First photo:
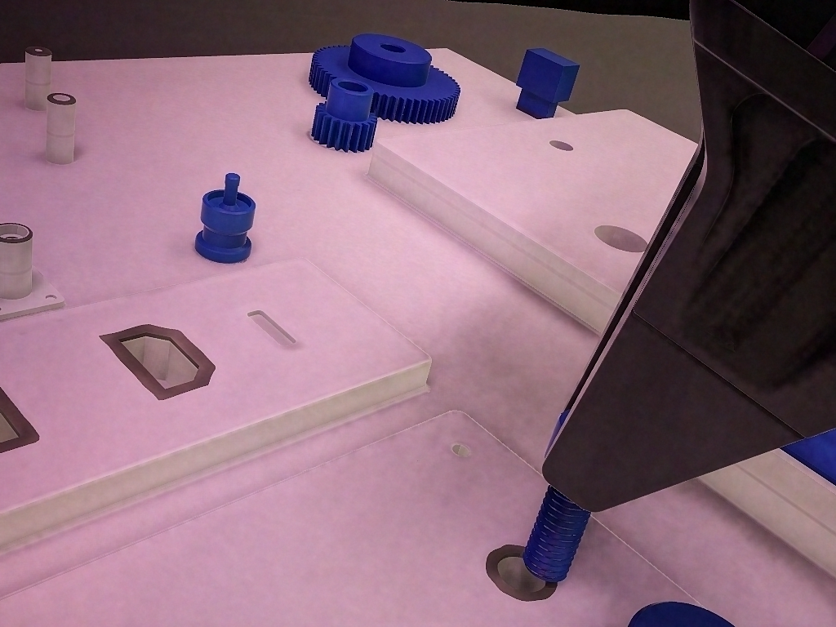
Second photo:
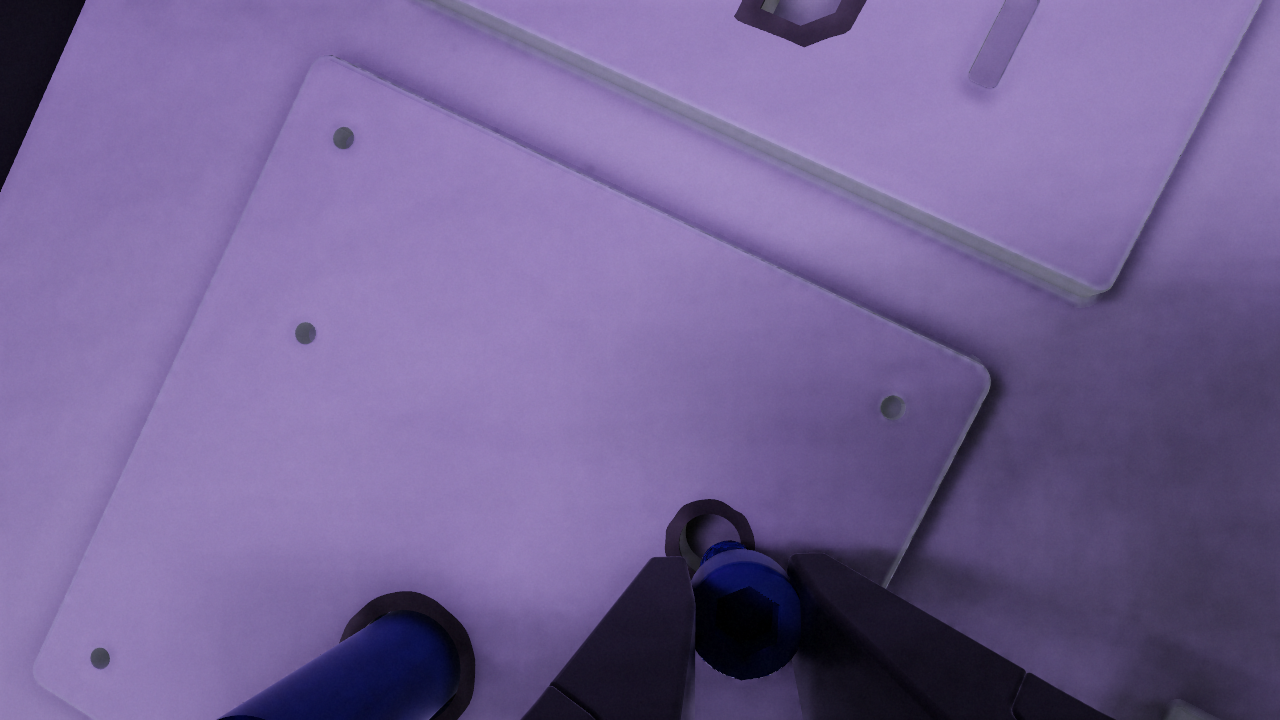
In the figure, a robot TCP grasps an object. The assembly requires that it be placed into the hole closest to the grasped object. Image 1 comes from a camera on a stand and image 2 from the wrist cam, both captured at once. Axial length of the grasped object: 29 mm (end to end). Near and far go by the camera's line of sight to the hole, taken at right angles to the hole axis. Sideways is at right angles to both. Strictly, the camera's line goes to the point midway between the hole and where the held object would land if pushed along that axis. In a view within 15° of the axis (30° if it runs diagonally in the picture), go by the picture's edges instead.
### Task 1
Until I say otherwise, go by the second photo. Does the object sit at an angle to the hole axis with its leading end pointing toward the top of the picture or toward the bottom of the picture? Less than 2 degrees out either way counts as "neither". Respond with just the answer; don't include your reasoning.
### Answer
neither
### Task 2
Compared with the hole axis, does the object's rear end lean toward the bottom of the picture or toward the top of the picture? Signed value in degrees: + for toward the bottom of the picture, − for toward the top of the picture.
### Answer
-1
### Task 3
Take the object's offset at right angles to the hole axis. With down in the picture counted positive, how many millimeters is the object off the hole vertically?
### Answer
3.2 mm
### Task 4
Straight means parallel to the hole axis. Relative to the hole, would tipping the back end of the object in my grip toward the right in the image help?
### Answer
No
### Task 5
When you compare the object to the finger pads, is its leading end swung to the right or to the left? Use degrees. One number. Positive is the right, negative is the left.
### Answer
+4
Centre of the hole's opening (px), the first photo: [522, 572]
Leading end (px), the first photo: [544, 566]
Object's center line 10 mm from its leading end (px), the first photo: [561, 520]
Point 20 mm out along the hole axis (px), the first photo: [556, 486]
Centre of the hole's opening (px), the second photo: [709, 545]
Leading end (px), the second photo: [728, 569]
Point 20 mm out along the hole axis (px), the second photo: [696, 576]
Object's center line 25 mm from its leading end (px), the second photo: [740, 613]
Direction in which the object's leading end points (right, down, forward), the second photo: [0.05, 0.03, 1.00]
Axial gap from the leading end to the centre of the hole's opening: 0.8 mm
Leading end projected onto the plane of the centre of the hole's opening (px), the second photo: [729, 568]
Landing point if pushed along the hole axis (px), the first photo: [542, 569]
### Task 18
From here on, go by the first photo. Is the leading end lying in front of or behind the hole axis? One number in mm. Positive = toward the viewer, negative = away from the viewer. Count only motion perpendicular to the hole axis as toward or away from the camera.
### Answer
-2.8
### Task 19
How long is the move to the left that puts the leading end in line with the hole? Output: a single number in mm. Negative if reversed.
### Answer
+3.1
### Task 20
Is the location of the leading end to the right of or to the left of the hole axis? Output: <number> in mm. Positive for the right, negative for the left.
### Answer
+3.1
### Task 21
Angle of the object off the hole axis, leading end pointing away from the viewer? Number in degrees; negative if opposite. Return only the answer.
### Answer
-6
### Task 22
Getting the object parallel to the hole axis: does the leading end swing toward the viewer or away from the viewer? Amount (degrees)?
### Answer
Away, 6 degrees
